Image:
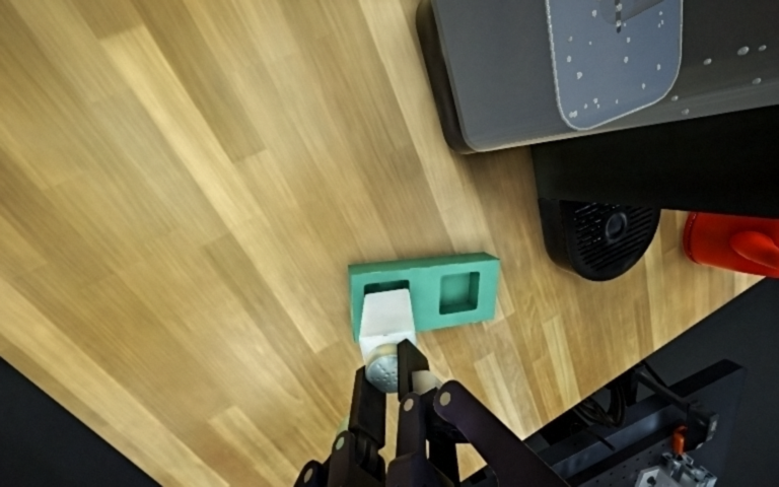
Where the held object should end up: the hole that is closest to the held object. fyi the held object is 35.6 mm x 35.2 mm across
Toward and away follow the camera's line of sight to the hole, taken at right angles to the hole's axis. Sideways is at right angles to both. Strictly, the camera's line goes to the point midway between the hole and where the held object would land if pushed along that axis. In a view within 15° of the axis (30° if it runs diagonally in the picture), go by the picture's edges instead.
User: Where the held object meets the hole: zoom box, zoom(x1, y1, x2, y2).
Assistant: zoom(340, 270, 480, 410)
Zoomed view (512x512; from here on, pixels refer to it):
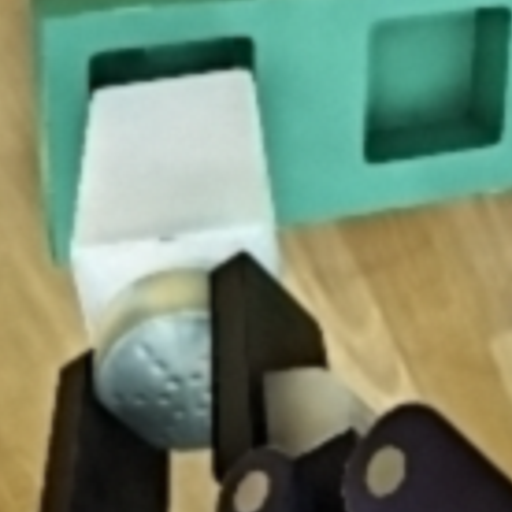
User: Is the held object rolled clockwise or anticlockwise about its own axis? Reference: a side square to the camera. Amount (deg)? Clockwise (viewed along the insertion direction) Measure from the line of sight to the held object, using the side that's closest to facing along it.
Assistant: anticlockwise, 8 deg
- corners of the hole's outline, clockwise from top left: [87, 53], [254, 33], [253, 183], [93, 208]
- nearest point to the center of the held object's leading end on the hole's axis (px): [180, 133]
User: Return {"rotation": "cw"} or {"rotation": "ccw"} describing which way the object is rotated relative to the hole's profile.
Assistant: {"rotation": "ccw"}
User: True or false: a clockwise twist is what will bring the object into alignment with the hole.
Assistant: True
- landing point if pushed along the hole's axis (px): [175, 128]
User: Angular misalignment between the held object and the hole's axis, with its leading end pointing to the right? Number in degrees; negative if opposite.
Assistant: +16
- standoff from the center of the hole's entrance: 6.0 mm
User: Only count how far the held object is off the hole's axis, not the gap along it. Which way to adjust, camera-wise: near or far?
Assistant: Near.
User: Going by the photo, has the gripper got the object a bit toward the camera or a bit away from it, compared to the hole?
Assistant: A bit away from the camera, 1.9 mm.
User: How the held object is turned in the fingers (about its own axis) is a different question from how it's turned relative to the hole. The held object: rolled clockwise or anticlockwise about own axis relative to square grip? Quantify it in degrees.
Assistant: clockwise, 31 deg
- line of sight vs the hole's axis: 30 deg
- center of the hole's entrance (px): [174, 121]
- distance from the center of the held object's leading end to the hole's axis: 2.0 mm
